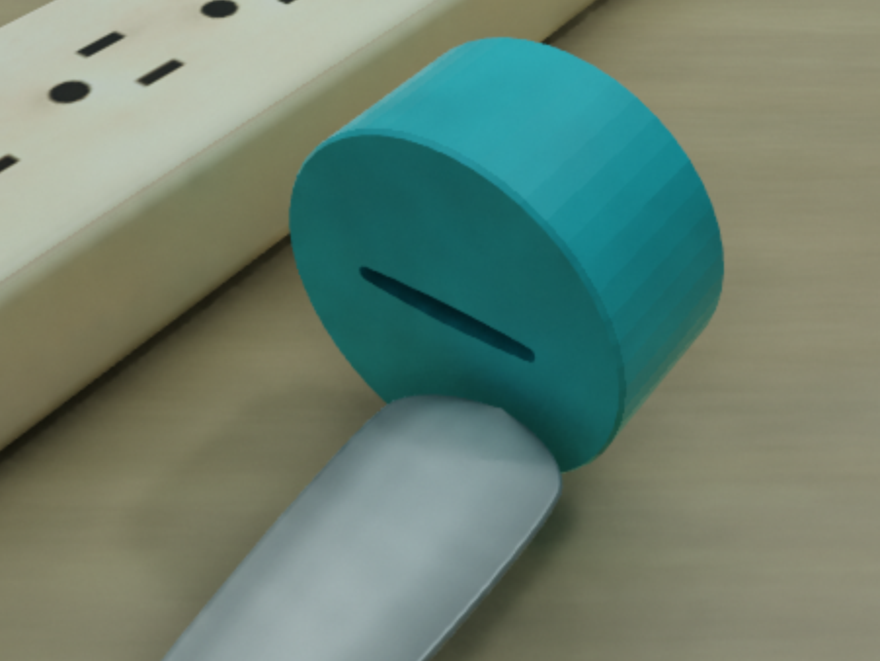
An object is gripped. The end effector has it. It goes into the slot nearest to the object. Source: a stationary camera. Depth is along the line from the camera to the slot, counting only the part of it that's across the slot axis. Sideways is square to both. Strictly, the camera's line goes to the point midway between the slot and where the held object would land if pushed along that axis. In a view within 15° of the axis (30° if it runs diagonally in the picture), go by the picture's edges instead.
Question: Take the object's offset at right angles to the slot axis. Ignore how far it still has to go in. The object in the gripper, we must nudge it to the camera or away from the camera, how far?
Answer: To the camera, 2.5 mm.

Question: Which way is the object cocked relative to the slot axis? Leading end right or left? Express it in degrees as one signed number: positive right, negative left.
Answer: -2.1
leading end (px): (503, 414)
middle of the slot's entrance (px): (444, 313)
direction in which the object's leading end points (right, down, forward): [0.52, -0.53, 0.67]
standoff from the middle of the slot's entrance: 2.0 mm
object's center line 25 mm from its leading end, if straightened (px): (347, 582)
